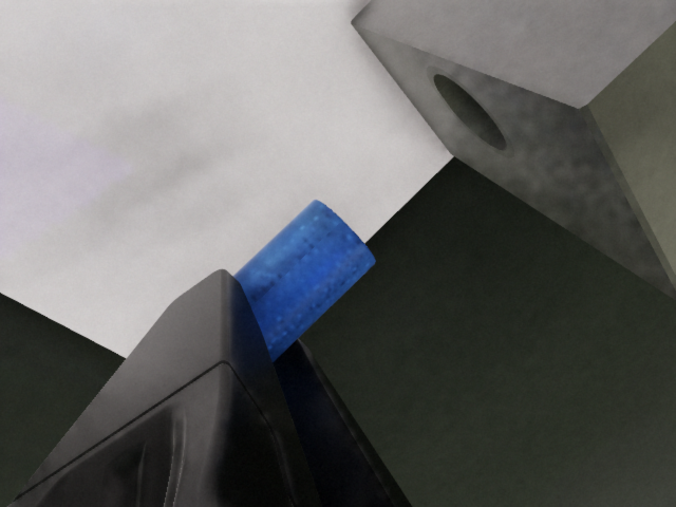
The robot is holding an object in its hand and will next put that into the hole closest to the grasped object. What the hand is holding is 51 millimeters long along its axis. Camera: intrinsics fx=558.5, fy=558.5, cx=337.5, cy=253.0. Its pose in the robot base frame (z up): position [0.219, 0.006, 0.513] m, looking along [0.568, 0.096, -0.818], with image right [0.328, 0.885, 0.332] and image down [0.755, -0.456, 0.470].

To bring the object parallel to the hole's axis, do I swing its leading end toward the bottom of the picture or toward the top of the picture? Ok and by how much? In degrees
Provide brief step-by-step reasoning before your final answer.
Leading end at [347, 228]
10 mm back along its center line: [303, 270]
If it were straight, that would be at [304, 269]
The difference has a component of 0.2 px toward the top of the picture
At about 6.02 px/mm, that's 0.2 / 6.02 = 0.0 mm
Its tail end leans asin(0.0 / 10) = 0° that way
So: 0°

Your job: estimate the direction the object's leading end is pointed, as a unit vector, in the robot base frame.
[-0.24, 0.96, -0.16]

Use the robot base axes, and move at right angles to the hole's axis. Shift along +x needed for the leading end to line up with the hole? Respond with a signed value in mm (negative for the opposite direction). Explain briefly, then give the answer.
Move toward the bottom of the picture ≈ 0.3 mm, along [0.78, 0.29, 0.55]
Move to the far side ≈ 0.1 mm, along [0.52, 0.19, -0.83]
x: 0.3 × 0.78 + 0.1 × 0.52 = 0.3 mm
So: 0.3

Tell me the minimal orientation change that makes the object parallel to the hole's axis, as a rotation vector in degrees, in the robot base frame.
[9, 3, 6]

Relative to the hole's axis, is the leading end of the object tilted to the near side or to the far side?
Far side

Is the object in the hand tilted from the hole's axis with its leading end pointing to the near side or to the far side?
Far side

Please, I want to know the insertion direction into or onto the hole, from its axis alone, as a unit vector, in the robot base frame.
[-0.35, 0.94, 0.00]

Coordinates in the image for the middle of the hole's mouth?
[469, 113]

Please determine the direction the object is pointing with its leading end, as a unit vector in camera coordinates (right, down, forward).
[0.72, -0.69, 0.09]

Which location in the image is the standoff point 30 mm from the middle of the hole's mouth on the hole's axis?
[336, 241]

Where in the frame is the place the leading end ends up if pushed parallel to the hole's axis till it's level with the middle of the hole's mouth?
[468, 111]
